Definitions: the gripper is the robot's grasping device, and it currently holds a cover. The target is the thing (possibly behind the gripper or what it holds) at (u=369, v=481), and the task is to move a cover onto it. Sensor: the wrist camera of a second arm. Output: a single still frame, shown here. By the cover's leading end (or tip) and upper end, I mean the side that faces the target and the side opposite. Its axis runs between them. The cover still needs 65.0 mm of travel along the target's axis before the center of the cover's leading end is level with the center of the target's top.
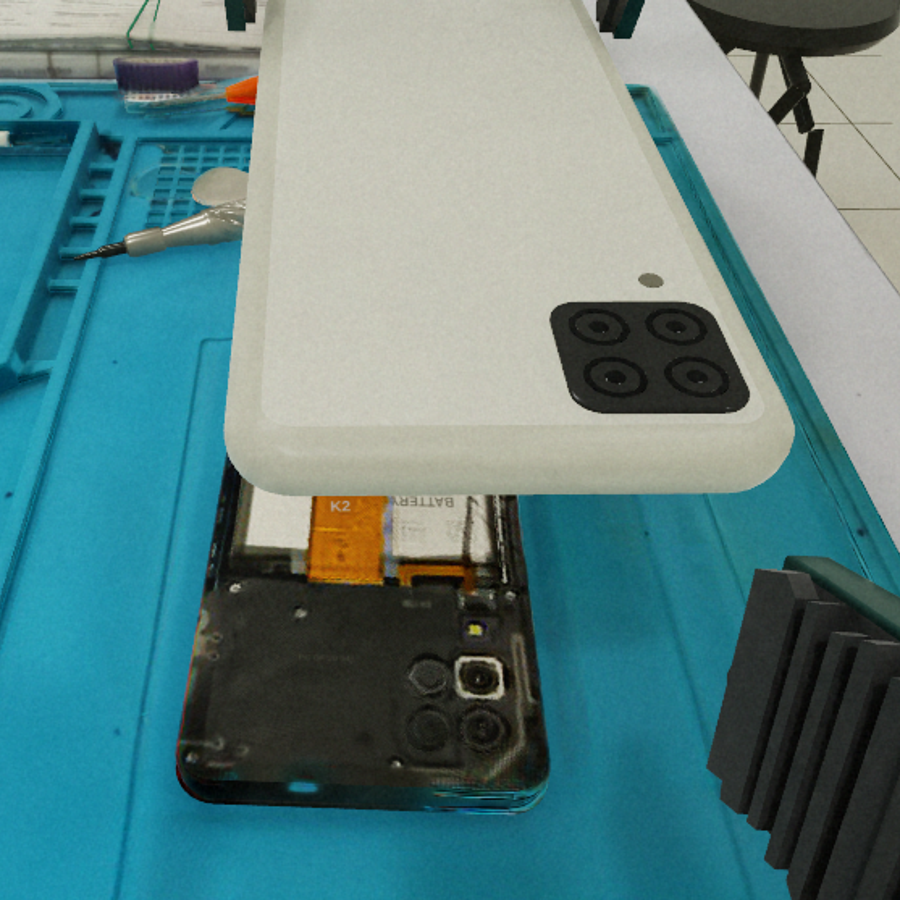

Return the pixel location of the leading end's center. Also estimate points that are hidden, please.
[452, 183]
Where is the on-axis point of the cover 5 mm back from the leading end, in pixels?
[455, 156]
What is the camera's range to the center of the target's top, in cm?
20.3 cm
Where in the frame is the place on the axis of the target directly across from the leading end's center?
[381, 228]
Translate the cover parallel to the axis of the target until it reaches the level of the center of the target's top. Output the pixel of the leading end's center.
[422, 436]
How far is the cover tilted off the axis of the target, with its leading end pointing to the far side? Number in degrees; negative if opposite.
-0.2
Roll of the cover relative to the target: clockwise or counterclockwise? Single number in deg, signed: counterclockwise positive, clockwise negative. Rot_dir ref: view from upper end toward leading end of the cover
3.2
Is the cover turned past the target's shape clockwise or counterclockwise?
counterclockwise
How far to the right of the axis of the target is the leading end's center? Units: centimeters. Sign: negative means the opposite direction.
1.3
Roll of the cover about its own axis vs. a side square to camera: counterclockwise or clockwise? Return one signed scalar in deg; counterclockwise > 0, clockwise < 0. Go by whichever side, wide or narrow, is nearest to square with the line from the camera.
8.9
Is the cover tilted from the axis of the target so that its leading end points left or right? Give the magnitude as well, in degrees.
0.0°
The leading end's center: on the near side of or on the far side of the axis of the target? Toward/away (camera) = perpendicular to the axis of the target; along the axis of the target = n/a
far side
